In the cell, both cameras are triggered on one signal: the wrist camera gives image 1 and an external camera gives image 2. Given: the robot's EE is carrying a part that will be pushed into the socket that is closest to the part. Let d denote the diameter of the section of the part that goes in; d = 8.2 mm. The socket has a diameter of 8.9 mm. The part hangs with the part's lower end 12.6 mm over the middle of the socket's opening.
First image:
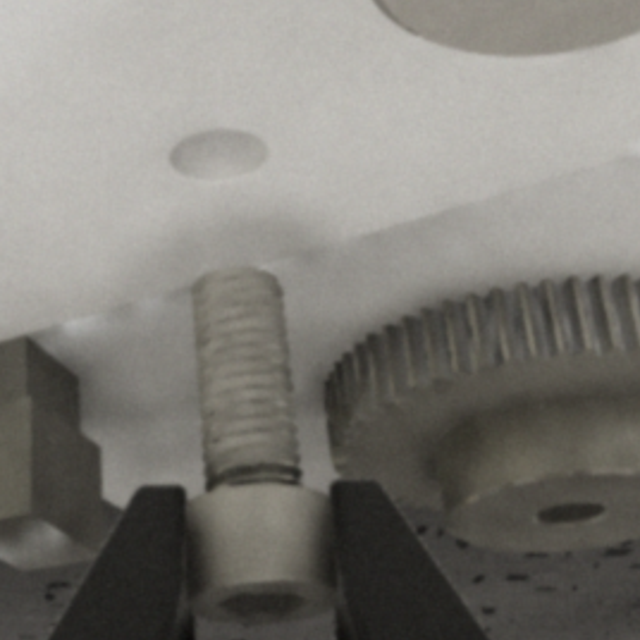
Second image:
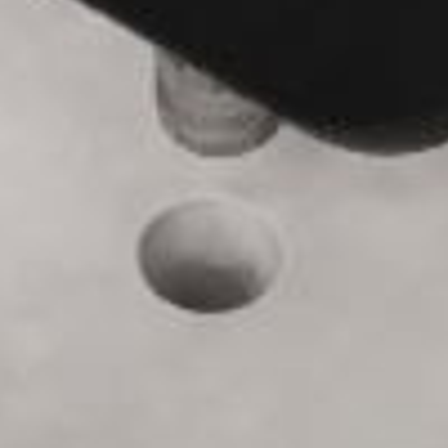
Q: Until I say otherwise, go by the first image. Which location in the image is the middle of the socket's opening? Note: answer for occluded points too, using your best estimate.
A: (219,157)
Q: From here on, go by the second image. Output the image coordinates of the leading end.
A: (221,106)
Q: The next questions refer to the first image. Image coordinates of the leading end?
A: (236,287)
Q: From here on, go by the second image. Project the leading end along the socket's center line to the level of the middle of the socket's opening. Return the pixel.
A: (220,228)
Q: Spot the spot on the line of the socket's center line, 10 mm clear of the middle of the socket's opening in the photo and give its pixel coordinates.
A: (210,156)
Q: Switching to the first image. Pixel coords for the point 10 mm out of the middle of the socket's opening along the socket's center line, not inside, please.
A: (226,252)
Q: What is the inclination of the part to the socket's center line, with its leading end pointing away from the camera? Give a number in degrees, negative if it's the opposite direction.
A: 0
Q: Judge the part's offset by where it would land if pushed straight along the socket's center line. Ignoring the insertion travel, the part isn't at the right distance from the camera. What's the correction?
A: Bring it closer to the camera.
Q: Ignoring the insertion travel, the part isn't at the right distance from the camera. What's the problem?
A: It's too far from the camera.
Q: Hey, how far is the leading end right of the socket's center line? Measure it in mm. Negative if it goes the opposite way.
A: 1
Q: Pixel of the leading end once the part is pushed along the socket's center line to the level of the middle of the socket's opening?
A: (226,168)
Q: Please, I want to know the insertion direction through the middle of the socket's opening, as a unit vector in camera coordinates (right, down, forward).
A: [-0.01, -0.86, 0.52]
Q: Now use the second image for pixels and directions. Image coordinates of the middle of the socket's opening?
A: (210,253)
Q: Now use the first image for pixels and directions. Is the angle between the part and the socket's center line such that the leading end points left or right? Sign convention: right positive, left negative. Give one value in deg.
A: 0
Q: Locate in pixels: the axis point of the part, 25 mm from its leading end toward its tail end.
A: (260,562)
